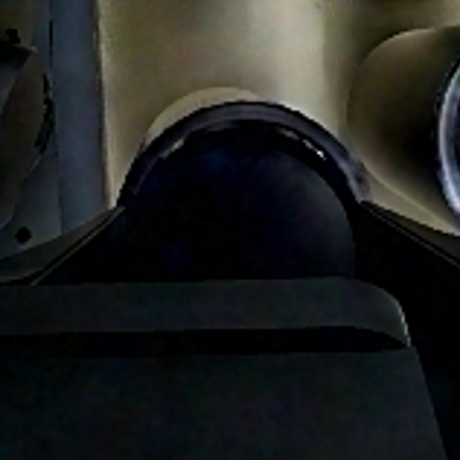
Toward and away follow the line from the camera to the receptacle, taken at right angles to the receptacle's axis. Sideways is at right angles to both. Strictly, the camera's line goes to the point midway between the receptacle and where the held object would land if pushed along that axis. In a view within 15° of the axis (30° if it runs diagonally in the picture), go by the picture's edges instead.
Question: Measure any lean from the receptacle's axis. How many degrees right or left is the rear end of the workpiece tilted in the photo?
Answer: 4.4° left.
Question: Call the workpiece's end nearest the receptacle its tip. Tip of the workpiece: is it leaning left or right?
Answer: Right.
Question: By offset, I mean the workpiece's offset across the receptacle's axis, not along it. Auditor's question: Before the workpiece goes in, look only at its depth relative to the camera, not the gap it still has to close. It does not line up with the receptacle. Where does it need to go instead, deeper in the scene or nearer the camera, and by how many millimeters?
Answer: Deeper in the scene, 2.8 mm
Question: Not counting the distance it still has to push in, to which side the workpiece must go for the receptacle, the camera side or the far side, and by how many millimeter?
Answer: To the far side, 2.8 mm.
